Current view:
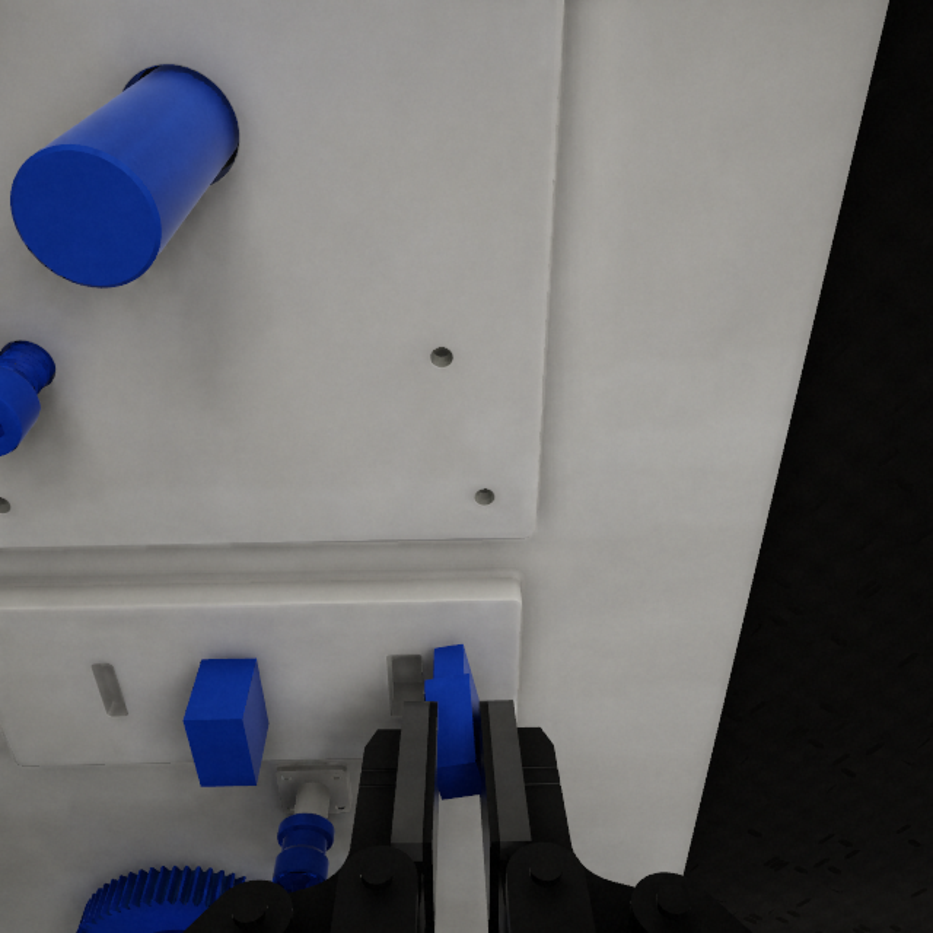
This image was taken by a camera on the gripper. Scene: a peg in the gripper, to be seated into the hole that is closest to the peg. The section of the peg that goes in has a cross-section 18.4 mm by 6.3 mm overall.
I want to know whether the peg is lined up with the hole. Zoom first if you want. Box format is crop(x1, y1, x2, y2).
crop(330, 550, 610, 830)
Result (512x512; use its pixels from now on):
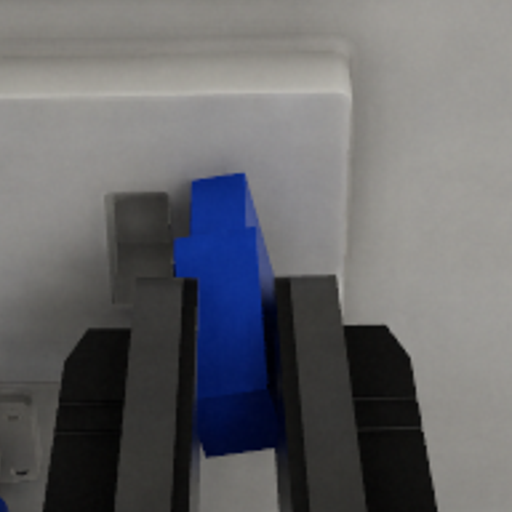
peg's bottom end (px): [234, 231]
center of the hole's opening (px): [139, 251]
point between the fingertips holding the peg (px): [237, 387]
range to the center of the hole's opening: 20.1 cm
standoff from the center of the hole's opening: 1.8 mm
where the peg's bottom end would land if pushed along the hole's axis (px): [234, 219]
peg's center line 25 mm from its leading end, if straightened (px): [238, 411]
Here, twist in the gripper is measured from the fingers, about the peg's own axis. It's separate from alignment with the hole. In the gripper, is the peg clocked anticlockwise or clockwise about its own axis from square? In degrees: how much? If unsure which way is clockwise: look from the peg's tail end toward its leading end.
anticlockwise, 11.7 deg
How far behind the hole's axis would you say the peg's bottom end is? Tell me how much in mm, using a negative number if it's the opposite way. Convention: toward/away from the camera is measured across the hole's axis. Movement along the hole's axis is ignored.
-5.4
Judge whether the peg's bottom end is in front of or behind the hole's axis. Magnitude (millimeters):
in front, 5.4 mm
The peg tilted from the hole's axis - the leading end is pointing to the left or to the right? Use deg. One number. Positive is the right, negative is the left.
0.5
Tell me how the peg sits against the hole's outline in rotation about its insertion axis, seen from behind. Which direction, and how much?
Counterclockwise, 11.5 degrees
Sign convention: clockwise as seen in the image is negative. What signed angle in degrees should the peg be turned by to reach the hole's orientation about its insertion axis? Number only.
-11.5
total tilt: 0.7 deg
